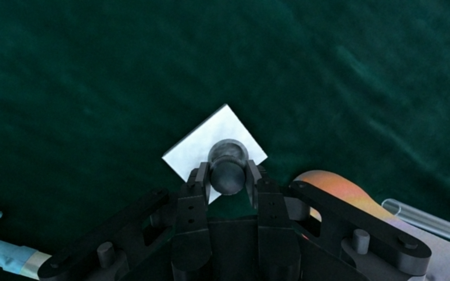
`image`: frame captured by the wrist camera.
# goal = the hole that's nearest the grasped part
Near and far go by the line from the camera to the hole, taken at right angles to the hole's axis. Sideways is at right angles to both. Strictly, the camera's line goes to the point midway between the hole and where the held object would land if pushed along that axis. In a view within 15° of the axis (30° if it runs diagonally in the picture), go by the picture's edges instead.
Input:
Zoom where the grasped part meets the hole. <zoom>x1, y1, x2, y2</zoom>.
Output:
<zoom>170, 120, 270, 220</zoom>
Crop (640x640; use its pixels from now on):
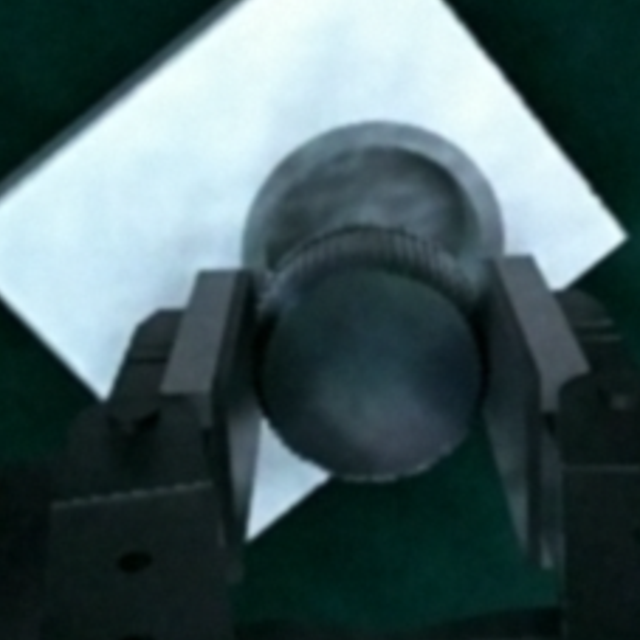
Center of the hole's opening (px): (374, 250)
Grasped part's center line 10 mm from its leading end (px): (369, 355)
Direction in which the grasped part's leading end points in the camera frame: [-0.02, -0.20, 0.98]
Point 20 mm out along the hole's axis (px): (400, 300)
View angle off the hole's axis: 21°
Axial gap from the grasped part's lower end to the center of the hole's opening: 9.8 mm
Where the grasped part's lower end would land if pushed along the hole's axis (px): (357, 300)
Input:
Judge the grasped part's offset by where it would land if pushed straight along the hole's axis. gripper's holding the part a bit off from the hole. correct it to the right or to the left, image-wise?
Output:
to the right
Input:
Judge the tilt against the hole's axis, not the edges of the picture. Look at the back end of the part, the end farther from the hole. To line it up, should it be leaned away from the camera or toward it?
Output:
Away
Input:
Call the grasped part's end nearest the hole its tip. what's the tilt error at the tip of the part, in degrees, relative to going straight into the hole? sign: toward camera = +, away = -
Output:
-4°
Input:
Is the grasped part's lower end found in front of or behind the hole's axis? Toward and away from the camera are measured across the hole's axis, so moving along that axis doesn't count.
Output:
Behind
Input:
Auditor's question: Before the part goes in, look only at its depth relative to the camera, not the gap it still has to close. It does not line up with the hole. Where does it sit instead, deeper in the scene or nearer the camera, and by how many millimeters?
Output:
Deeper in the scene, 5.8 mm
